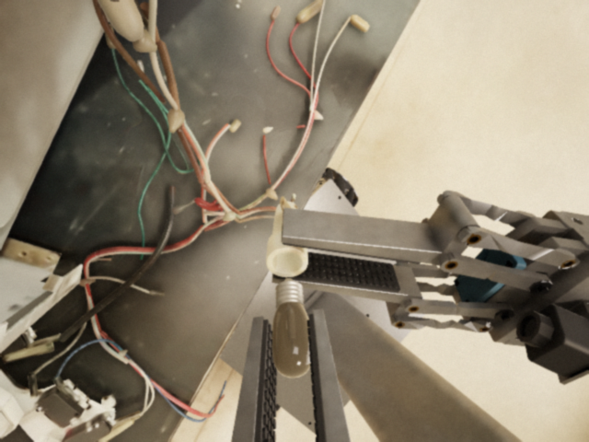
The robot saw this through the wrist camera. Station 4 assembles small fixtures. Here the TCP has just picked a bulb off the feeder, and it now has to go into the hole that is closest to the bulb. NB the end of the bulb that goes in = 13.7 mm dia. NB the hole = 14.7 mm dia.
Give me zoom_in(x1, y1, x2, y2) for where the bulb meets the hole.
zoom_in(200, 200, 380, 380)
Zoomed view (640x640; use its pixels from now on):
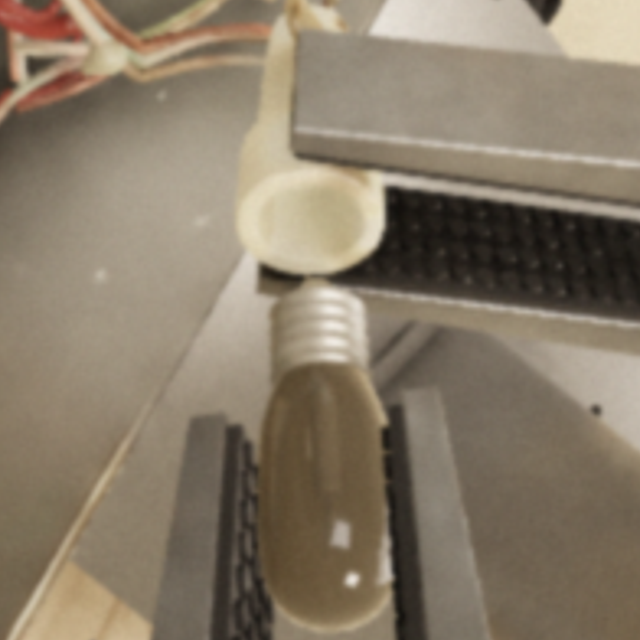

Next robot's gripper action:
Tilt the bulb's tail end 3° to the left and 9° nearer to the camera, pivoting on its leading end. Shift the bulb 1 mm to the left and 8 mm nearer to the camera. Then push it straight in.

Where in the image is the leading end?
[315, 283]

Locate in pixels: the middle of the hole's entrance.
[310, 226]

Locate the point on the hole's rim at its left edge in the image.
[256, 226]

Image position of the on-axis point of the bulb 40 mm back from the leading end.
[332, 574]

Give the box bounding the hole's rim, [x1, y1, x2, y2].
[256, 186, 363, 262]

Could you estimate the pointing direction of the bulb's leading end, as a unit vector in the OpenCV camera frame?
[-0.07, -0.71, 0.70]

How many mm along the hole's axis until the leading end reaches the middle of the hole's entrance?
4 mm

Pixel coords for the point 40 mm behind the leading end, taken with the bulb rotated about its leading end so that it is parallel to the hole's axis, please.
[315, 552]

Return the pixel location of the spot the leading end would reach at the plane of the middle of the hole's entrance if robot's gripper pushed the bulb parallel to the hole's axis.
[315, 265]
